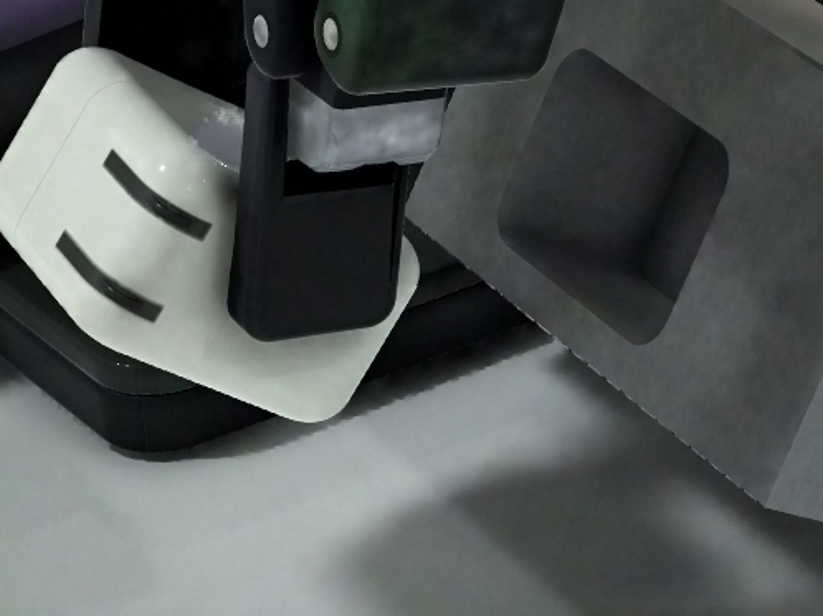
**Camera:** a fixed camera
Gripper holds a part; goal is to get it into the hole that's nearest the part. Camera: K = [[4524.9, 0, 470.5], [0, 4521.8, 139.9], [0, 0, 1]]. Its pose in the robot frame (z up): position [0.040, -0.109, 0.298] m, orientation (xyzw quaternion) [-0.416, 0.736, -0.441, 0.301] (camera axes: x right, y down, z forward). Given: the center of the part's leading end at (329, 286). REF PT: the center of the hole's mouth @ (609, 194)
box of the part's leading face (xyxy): [227, 150, 436, 429]
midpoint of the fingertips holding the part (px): (231, 259)
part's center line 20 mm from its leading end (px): (216, 239)
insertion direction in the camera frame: [0.79, 0.23, 0.56]
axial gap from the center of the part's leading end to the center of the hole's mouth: 35.5 mm
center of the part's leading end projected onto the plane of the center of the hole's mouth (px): (532, 340)

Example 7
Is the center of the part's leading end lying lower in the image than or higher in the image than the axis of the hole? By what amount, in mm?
lower, 22.8 mm

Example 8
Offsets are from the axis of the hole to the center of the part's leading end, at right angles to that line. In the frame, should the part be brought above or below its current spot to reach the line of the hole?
Above

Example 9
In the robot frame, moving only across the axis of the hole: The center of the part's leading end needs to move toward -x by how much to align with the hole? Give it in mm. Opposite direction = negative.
3.2

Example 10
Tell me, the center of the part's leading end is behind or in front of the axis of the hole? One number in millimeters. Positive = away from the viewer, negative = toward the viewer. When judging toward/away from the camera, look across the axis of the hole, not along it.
8.6

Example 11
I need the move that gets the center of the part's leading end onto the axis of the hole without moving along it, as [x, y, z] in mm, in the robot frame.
[-3.2, -12.3, 20.7]

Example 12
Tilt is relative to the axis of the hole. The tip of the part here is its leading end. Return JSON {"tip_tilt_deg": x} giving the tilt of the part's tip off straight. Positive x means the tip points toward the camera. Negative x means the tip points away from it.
{"tip_tilt_deg": -2}

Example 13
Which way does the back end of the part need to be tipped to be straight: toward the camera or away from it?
The back end needs to be tipped away from the camera.

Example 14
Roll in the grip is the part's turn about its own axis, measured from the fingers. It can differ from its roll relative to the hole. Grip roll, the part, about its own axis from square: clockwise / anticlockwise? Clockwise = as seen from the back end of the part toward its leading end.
clockwise

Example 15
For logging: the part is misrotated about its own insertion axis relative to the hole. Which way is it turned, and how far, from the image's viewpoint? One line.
clockwise 4 degrees

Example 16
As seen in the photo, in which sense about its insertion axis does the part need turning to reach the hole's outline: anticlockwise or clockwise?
anticlockwise

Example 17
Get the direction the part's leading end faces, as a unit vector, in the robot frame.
[0.00, -0.79, -0.61]

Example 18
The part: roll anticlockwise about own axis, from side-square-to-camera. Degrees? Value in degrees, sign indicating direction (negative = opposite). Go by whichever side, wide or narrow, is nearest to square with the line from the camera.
-14
